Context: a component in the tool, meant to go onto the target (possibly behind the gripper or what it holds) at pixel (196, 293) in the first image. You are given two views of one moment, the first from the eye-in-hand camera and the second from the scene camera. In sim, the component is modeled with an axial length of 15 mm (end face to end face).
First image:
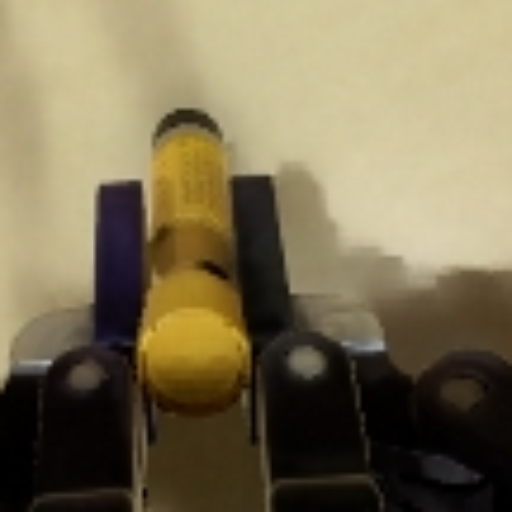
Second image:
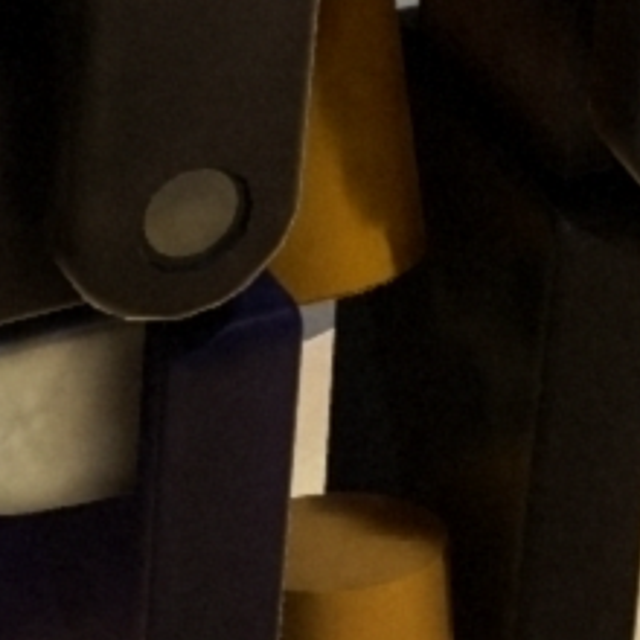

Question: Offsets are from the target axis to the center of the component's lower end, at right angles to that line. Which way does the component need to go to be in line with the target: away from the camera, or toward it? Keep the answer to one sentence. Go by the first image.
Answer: It needs to go away from the camera.
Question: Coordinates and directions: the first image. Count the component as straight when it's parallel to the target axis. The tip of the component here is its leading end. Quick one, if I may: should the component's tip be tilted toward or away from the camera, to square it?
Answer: Toward
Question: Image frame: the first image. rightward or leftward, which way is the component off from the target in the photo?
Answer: leftward
